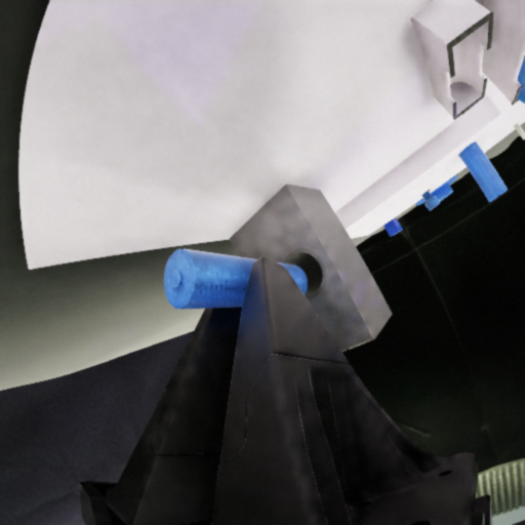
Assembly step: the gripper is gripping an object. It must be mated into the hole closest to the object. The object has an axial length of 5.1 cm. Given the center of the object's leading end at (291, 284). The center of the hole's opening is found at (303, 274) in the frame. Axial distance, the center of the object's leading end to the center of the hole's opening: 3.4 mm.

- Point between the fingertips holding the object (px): (249, 274)
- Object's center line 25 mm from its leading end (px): (247, 282)
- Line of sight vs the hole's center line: 33 deg
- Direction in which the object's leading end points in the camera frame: [0.63, 0.09, 0.77]
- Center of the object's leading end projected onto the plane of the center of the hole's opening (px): (296, 282)
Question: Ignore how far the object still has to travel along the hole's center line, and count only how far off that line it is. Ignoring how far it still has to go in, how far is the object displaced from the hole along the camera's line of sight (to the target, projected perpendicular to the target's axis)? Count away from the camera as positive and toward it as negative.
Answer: +4 mm
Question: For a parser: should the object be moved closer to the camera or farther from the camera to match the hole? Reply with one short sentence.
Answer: It should be moved closer to the camera.
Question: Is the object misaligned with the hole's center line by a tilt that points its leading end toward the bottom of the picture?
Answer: Yes
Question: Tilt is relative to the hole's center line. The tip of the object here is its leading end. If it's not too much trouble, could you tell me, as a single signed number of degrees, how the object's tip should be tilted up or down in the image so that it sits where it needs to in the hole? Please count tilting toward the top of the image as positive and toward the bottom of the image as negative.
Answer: +12°
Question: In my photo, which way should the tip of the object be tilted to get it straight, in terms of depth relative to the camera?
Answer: Toward the camera
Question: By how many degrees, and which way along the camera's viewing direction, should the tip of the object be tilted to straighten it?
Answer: 5° toward the camera
